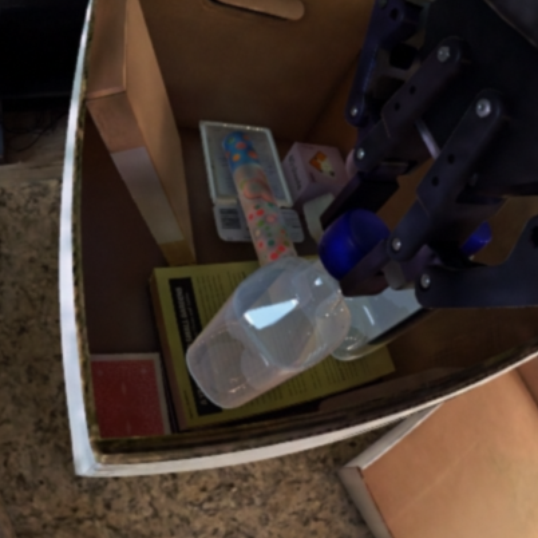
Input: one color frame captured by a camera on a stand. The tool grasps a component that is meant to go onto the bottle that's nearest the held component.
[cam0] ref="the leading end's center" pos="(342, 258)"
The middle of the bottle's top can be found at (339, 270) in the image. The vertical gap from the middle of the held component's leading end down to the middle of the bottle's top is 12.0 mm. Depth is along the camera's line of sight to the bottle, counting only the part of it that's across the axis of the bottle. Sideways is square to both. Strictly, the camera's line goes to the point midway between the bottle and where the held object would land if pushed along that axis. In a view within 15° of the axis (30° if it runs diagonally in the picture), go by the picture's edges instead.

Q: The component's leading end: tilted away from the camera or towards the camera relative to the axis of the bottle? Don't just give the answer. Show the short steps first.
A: If it were straight, the component would be seen about 44° from end-on
It's seen about 51° from end-on
Its rear end leans 51 - 44 = 7° away from the camera, so its leading end points towards the camera
Answer: Towards

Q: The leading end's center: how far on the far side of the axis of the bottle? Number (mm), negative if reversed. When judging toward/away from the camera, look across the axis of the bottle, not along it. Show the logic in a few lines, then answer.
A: Leading end at (342, 258), bottle at (339, 270)
Gap along the axis ≈ 12.0 mm
Pushed straight on, it lands at (329, 270)
Its miss has a component of 7.8 px towards the camera
Scale that way ≈ 1.54 px/mm
Offset = 7.8 / 1.54 = 5.1 mm
Answer: -5.1
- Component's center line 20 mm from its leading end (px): (370, 235)
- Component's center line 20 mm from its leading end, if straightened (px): (365, 235)
